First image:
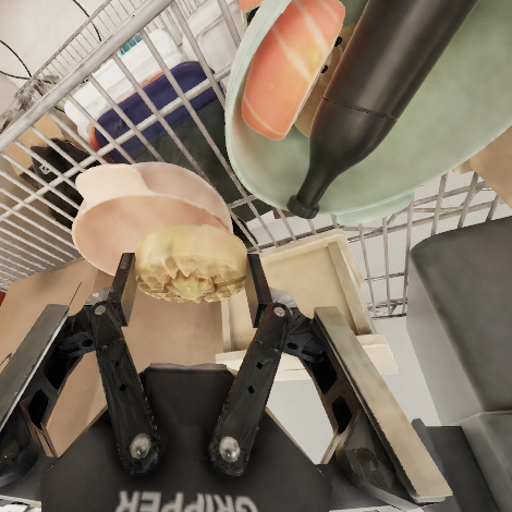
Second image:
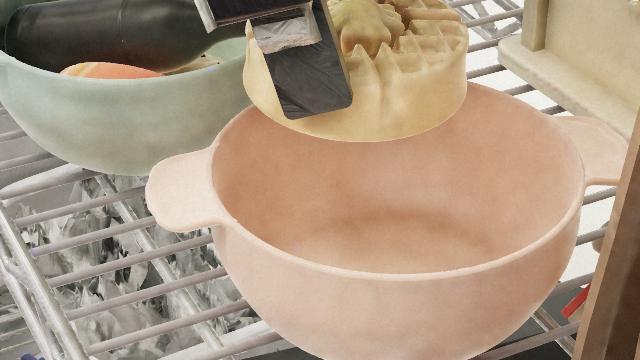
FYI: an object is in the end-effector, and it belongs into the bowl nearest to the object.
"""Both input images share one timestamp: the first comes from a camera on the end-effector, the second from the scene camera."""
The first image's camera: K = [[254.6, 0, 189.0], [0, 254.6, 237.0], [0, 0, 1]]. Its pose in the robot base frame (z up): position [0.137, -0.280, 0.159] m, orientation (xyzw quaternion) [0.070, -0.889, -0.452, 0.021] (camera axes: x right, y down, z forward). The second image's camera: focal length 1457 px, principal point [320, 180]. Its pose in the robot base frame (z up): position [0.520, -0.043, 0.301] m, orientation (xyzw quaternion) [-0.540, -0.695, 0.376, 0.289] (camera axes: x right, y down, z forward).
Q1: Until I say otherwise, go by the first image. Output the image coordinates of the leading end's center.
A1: [191, 254]

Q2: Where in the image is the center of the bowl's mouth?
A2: [155, 251]

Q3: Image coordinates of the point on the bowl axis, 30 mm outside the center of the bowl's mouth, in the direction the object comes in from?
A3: [150, 287]

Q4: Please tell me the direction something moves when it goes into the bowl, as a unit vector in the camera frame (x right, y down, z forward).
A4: [0.03, -0.81, 0.59]

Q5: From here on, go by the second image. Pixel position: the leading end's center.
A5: [354, 86]

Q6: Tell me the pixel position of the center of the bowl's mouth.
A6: [394, 163]

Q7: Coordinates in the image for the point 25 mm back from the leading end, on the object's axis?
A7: [358, 17]

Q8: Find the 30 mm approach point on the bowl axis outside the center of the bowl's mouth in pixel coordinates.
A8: [396, 79]

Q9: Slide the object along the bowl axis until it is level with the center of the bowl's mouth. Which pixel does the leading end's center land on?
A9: [354, 116]

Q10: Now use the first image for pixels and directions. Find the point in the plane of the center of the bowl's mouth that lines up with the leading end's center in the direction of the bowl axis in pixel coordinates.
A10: [191, 240]

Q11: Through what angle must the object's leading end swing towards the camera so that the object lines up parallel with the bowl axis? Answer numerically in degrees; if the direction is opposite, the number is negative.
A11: -2

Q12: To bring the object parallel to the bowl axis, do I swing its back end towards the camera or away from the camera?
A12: Towards

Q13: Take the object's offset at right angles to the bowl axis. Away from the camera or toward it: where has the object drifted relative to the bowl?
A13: Toward it

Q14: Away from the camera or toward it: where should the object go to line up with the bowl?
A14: Away from it

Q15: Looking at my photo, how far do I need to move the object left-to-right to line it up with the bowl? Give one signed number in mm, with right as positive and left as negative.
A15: -25.6 mm

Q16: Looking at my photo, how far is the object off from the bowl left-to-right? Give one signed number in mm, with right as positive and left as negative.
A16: +25.6 mm

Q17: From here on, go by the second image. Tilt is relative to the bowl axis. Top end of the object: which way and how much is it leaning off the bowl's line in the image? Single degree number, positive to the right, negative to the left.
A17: 2°

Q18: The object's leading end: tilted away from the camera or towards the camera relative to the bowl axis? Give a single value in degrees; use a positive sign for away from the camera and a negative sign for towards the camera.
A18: 0
